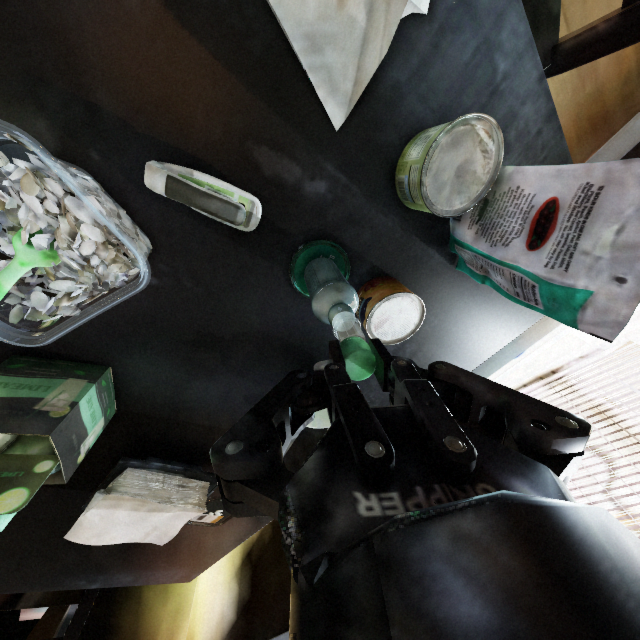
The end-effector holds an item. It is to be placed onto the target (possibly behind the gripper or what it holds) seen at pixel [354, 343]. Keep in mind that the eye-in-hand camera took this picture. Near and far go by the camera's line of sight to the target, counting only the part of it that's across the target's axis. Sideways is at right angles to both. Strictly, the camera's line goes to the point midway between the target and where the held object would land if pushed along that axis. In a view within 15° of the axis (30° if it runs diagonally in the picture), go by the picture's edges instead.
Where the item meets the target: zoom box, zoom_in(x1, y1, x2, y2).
zoom_in(280, 290, 380, 390)
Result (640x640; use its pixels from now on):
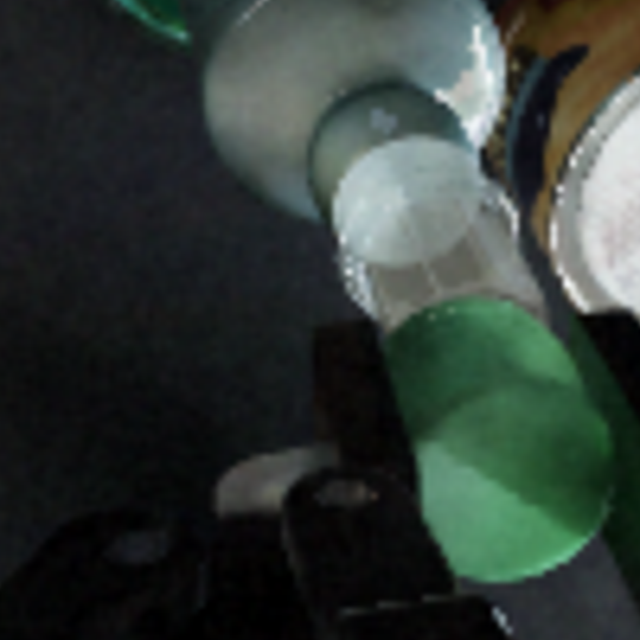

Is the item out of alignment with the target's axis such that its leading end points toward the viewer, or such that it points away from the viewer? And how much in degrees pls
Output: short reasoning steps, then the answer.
Leading end at (465, 391)
20 mm back along its center line: (500, 472)
If it were straight, that would be at (517, 509)
The difference has a component of 35.7 px toward the viewer
At about 6.33 px/mm, that's 35.7 / 6.33 = 5.6 mm
Its back end leans asin(5.6 / 20) = 16° that way, so its leading end points away from the viewer
Final answer: 16° away

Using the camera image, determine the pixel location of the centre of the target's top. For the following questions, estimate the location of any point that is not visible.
(474, 342)

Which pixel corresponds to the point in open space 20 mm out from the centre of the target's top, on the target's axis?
(526, 451)

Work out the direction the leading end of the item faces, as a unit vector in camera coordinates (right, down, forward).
[-0.05, -0.30, 0.95]

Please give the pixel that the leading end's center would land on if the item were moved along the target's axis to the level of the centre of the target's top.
(447, 351)
